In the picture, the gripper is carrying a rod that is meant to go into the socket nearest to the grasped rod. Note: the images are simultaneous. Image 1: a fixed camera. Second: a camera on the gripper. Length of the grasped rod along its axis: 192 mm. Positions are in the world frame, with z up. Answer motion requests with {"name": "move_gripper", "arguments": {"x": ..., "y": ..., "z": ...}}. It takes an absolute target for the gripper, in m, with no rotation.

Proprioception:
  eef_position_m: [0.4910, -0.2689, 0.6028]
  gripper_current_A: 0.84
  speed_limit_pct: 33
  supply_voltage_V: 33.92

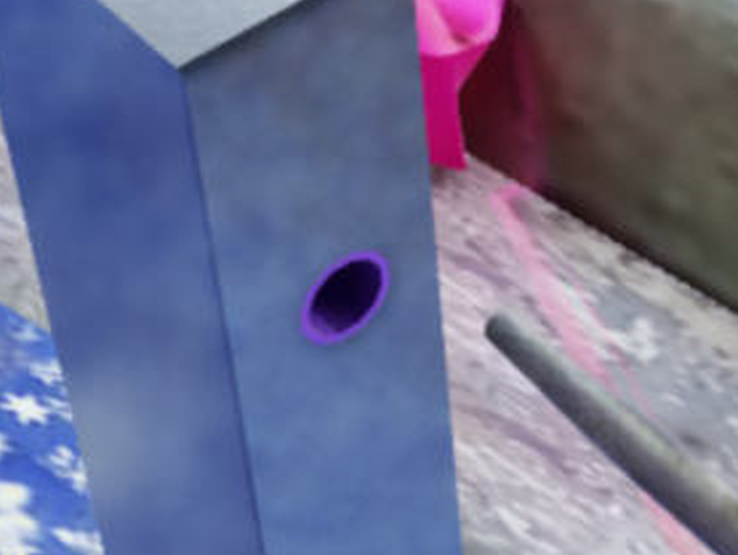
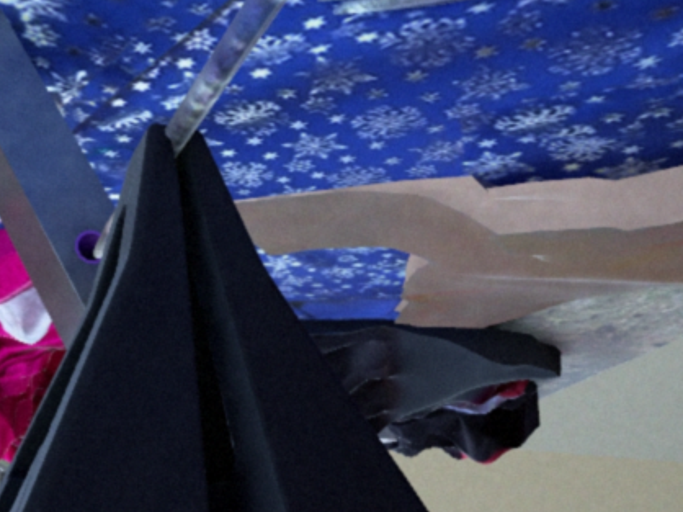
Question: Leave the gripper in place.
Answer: {"name": "move_gripper", "arguments": {"x": 0.4910, "y": -0.2689, "z": 0.6028}}
